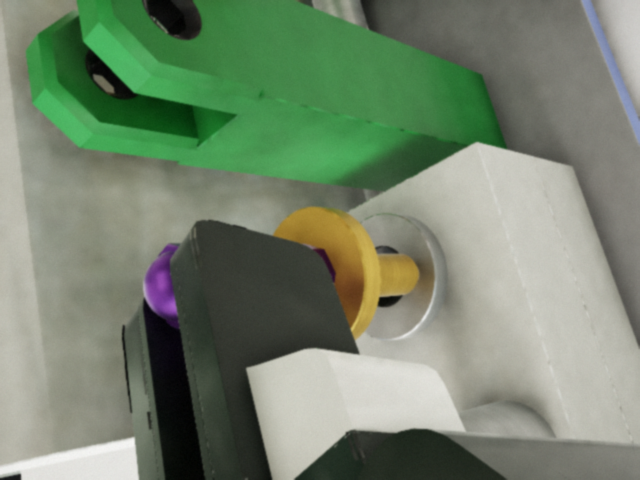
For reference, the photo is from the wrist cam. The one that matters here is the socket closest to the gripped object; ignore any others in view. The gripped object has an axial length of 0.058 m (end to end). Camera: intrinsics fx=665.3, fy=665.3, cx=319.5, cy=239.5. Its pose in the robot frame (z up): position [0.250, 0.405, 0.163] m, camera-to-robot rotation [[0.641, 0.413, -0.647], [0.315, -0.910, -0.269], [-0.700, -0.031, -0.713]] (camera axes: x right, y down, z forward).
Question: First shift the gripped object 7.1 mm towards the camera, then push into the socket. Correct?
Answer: No. That move goes the wrong way. Shift the gripped object 7.1 mm away from the camera. Then guide it straight in.
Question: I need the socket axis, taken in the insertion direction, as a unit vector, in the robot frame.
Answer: [0.00, 0.00, -1.00]
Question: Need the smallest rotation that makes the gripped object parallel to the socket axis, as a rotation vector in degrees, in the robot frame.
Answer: [-1, -1, 0]
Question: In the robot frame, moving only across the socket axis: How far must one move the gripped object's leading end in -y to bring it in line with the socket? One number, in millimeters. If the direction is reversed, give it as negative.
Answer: 3.6
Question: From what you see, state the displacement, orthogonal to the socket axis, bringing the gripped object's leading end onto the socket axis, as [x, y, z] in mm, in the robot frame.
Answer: [-6.1, -3.6, 0.0]
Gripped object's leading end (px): (409, 273)
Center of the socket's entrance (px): (382, 276)
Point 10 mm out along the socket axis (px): (350, 276)
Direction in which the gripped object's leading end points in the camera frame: [0.69, 0.01, 0.72]
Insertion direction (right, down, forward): [0.70, 0.03, 0.71]
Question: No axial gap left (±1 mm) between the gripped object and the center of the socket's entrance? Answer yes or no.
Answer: Yes
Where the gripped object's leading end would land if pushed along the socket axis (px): (411, 273)
